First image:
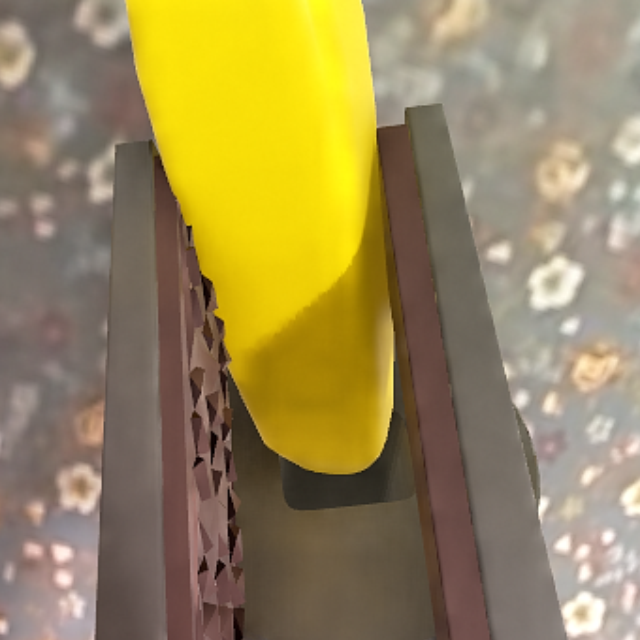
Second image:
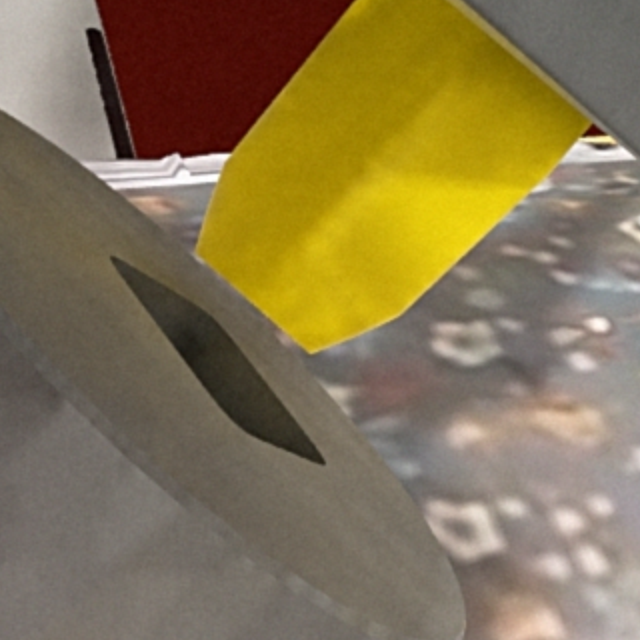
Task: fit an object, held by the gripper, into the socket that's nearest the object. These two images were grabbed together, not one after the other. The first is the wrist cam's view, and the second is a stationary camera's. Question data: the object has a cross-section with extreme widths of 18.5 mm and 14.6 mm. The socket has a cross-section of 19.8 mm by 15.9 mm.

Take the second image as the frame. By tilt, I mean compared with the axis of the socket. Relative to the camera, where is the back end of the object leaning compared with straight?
Away from the camera

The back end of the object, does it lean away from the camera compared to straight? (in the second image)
Yes

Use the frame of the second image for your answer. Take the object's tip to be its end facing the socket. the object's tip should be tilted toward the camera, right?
no

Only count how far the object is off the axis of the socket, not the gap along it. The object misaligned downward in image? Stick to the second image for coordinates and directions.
No

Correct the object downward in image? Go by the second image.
Yes

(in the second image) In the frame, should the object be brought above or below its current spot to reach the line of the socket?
Below

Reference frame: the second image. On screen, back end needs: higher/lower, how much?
Lower, 4°

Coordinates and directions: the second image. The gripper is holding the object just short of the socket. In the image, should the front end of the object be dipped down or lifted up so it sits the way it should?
up

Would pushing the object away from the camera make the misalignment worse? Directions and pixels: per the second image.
Yes

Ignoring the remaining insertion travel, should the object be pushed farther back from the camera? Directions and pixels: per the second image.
No.

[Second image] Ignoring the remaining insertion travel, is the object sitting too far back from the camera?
Yes.
